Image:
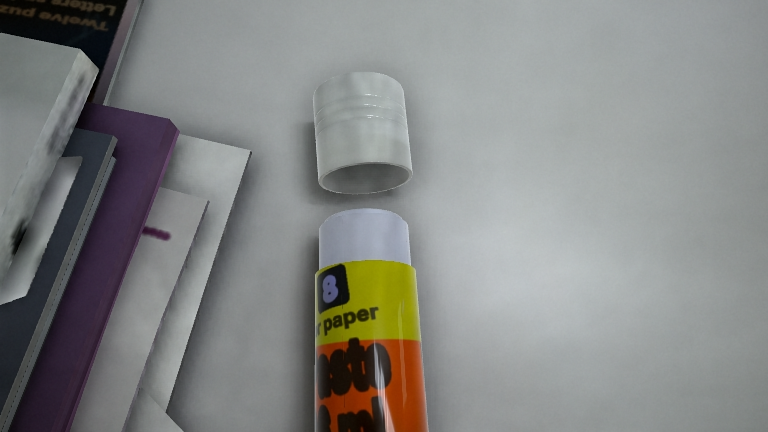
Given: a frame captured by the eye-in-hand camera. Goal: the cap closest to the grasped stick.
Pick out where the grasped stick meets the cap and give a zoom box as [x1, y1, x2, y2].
[230, 82, 580, 432]
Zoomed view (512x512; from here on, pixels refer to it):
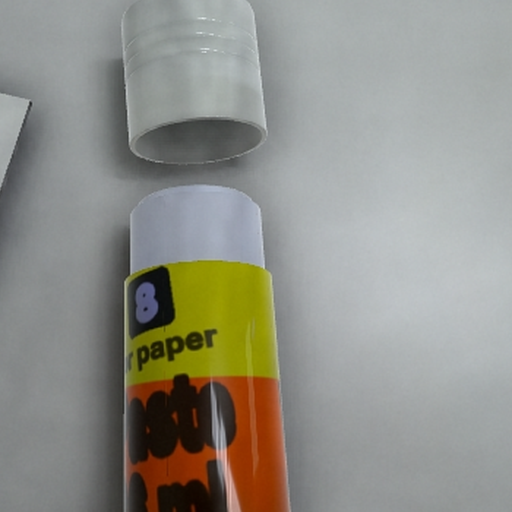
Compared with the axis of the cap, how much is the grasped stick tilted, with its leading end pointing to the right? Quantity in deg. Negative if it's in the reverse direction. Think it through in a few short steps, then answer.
Leading end at [195, 205]
50 mm back along its center line: [205, 464]
If it were straight, that would be at [217, 461]
The difference has a component of 11.3 px to the left
At about 5.41 px/mm, that's 11.3 / 5.41 = 2.1 mm
Its tail end leans asin(2.1 / 50) = 2° that way, so its leading end points to the right
=> +2
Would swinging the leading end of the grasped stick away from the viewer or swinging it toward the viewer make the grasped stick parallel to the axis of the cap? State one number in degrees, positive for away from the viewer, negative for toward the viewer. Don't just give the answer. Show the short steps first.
If it were straight, the grasped stick would be seen about 76° from end-on
It's seen about 69° from end-on
Its tail end leans 76 - 69 = 7° toward the viewer, so its leading end points away from the viewer
=> -7
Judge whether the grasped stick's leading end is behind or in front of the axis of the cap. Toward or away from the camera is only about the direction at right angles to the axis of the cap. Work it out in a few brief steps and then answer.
Leading end at [195, 205], cap at [198, 143]
Gap along the axis ≈ 13.0 mm
Pushed straight in, it lands at [190, 146]
Its miss has a component of 3.0 px away from the viewer
Scale that way ≈ 1.55 px/mm
Offset = 3.0 / 1.55 = 1.9 mm
=> Behind
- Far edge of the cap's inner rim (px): [200, 162]
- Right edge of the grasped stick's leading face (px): [253, 203]
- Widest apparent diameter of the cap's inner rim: 129 px
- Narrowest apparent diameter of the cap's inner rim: 43 px
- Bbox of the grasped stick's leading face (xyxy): [136, 183, 253, 225]
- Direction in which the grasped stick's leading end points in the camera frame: [-0.05, -0.93, 0.37]
